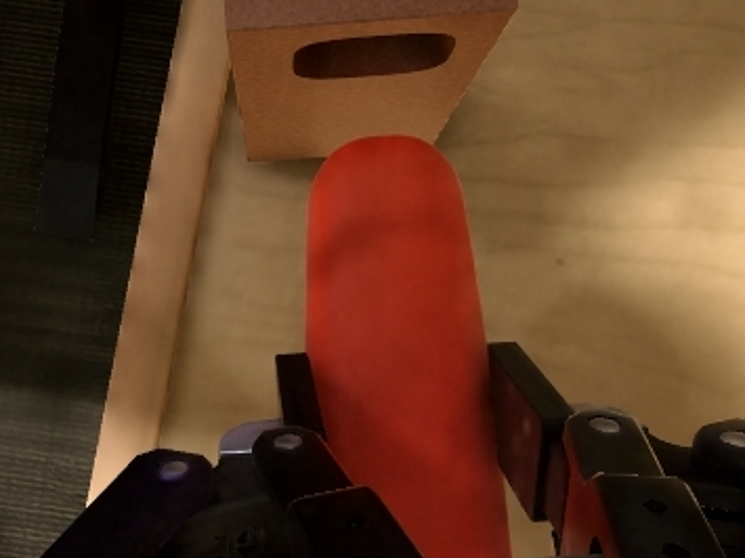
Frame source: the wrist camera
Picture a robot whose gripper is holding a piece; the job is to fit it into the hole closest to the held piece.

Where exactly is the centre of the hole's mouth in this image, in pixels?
(372, 57)

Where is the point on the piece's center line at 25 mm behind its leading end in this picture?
(386, 252)

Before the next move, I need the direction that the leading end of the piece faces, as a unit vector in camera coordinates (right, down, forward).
[-0.06, -1.00, 0.08]

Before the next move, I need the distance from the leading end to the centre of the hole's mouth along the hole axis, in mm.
18.3

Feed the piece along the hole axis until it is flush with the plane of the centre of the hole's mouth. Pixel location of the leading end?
(373, 62)

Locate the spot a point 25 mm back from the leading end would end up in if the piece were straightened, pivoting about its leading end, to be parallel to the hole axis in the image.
(386, 253)

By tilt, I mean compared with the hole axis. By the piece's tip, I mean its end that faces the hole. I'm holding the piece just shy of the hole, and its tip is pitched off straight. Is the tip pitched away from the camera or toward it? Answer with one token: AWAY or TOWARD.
AWAY

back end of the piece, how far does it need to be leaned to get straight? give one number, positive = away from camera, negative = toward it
+3°

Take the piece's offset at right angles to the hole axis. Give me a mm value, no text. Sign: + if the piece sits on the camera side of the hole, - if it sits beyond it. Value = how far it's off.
-2.7

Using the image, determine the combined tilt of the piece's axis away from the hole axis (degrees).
3
